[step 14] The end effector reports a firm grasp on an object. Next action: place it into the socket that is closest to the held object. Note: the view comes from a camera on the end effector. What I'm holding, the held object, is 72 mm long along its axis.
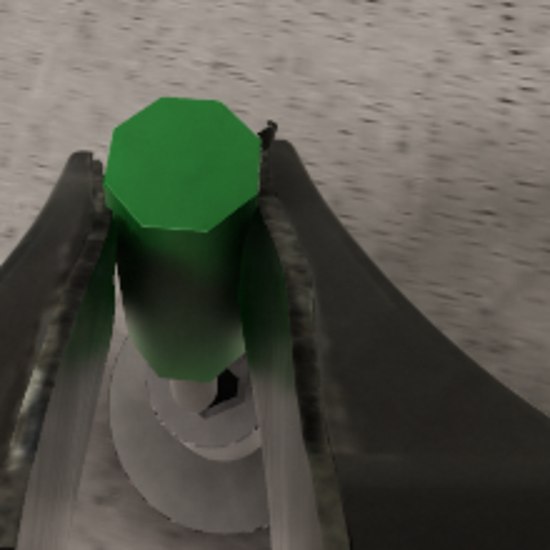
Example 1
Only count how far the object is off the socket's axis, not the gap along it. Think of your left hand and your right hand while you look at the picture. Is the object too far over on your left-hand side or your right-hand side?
It's too far over on the left-hand side.

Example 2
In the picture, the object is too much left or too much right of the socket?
Too much left

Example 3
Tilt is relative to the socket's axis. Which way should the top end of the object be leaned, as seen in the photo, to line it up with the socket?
Left

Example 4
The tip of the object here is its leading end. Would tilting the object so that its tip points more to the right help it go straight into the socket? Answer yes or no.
yes

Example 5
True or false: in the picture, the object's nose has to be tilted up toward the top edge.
True

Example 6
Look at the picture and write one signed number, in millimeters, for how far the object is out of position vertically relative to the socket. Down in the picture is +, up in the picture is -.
+4.9 mm

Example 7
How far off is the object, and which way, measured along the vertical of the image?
4.9 mm toward the bottom

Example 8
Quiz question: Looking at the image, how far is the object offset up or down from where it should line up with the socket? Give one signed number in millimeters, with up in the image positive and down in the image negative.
-4.9 mm
